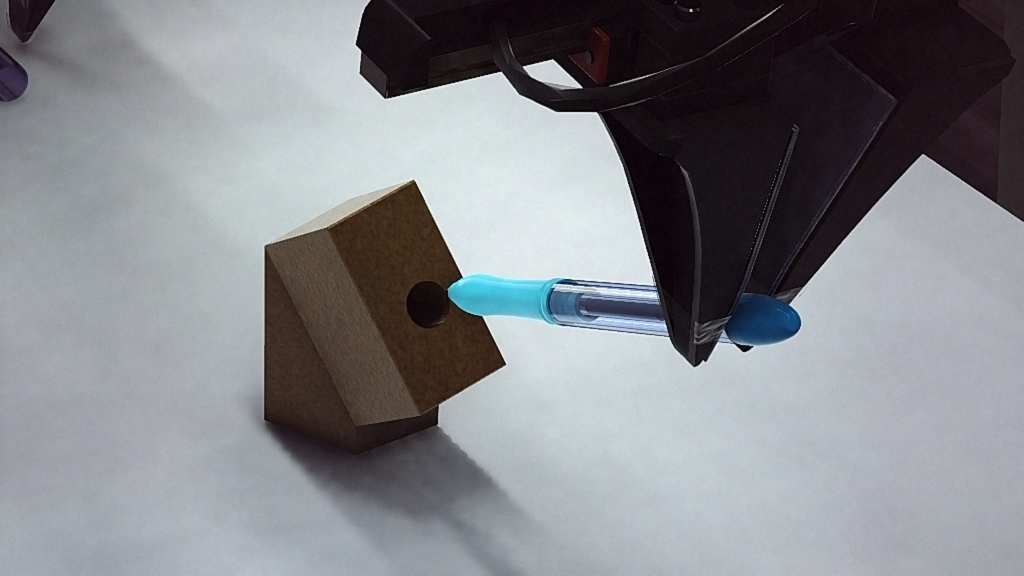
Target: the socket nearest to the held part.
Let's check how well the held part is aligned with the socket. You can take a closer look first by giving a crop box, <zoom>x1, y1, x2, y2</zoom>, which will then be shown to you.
<zoom>380, 220, 520, 360</zoom>
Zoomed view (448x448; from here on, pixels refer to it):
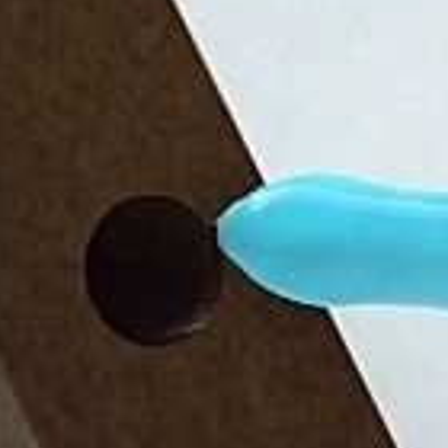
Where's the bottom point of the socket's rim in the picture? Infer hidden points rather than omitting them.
(171, 345)
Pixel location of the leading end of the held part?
(208, 228)
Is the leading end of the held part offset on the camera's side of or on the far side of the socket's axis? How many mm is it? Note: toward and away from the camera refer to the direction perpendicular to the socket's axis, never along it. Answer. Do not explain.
camera's side, 0.4 mm
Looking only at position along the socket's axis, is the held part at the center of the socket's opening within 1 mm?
no
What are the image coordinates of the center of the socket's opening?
(153, 271)
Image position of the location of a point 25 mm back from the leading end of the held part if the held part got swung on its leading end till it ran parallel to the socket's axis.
(364, 191)
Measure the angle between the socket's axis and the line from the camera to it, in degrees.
27°
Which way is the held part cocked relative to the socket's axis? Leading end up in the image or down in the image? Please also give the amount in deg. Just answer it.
up, 9°
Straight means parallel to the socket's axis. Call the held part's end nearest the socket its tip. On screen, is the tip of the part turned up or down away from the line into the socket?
up
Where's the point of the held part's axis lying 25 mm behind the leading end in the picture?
(378, 244)
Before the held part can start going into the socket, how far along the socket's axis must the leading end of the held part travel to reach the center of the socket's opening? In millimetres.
10.8 mm
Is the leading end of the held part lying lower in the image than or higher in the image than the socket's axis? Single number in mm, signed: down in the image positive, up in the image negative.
-2.1
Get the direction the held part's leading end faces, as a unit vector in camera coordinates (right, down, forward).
[-0.50, -0.04, 0.87]
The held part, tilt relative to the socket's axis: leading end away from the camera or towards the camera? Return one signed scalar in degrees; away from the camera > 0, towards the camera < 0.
-1
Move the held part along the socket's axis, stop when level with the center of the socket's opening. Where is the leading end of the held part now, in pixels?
(142, 243)
